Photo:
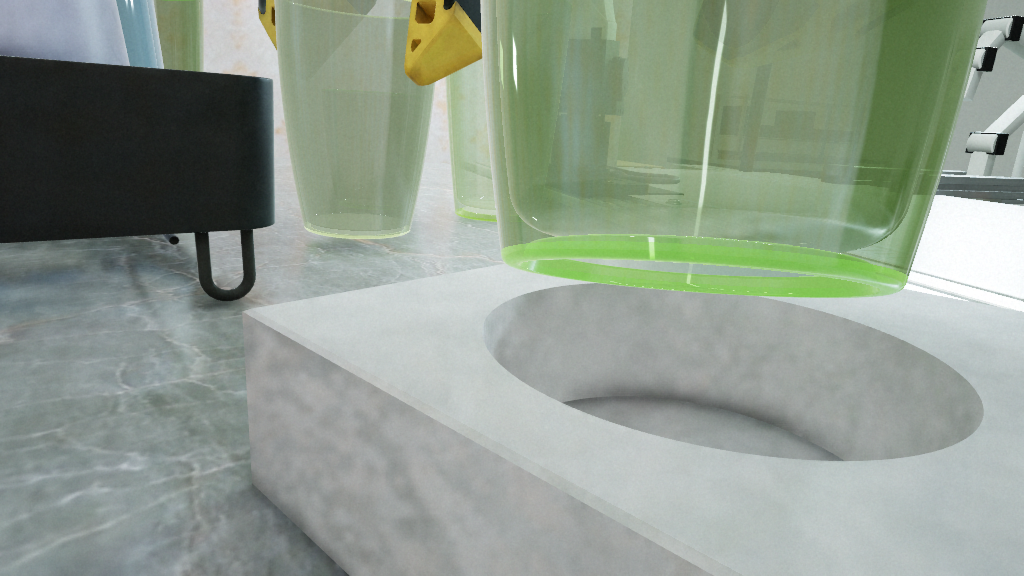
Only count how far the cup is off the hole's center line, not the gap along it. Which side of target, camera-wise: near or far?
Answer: Far.
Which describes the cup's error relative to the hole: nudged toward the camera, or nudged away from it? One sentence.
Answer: It's nudged away from the camera.
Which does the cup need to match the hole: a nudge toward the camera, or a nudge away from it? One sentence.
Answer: It needs a nudge toward the camera.
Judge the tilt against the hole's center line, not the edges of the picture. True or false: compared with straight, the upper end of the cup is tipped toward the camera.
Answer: False
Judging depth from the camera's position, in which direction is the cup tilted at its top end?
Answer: Away from the camera's position
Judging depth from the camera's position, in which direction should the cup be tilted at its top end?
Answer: Toward the camera's position
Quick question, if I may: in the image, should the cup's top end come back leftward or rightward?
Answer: It should come back 3.7° rightward.
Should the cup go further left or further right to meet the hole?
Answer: right
